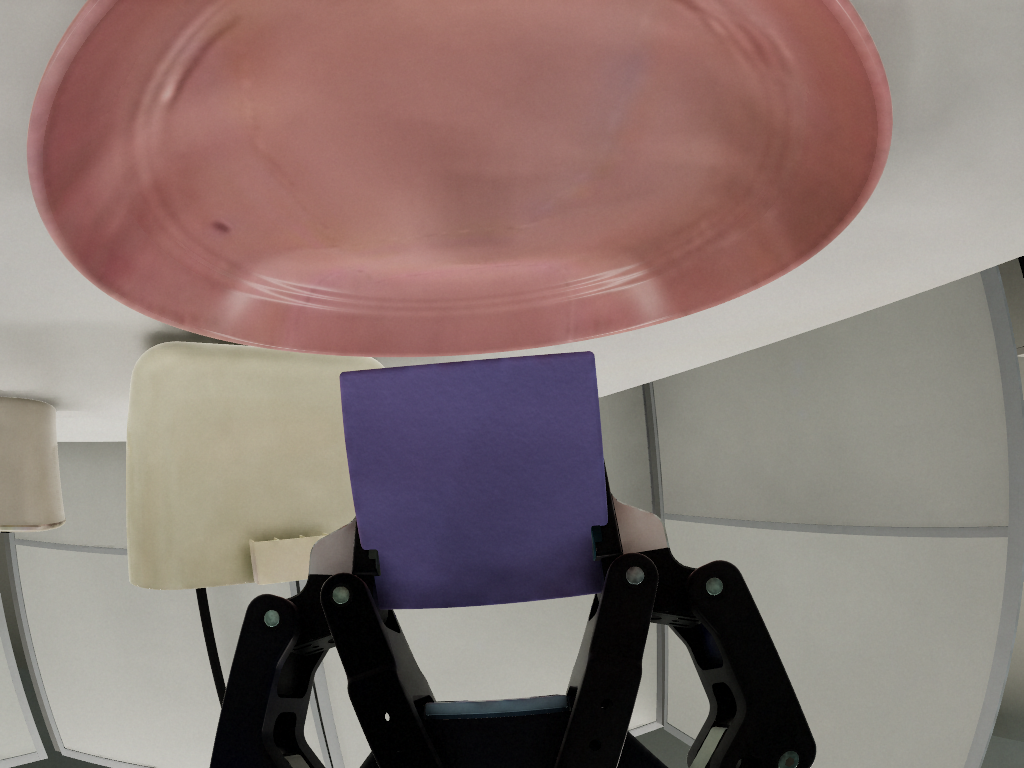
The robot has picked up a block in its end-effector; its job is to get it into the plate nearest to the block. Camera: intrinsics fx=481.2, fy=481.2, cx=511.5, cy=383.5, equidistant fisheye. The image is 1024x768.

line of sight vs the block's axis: 88°
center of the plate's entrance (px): (466, 270)
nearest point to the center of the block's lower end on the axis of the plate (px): (471, 345)
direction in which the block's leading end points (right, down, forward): [-0.08, -1.00, -0.01]
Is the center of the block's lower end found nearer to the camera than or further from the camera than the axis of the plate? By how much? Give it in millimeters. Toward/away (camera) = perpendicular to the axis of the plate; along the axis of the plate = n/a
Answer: 23.7 mm further
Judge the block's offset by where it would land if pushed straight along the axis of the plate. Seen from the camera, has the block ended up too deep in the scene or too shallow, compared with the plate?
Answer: Too deep
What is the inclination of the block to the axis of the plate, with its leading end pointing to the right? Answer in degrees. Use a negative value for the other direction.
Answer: -1
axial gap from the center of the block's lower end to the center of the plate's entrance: 19.6 mm
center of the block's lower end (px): (471, 364)
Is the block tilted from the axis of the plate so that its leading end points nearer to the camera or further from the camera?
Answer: nearer
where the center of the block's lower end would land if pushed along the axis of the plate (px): (467, 300)
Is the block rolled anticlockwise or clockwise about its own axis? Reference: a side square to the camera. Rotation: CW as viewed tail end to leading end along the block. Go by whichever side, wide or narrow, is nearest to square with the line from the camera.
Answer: anticlockwise
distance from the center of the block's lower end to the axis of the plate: 23.7 mm
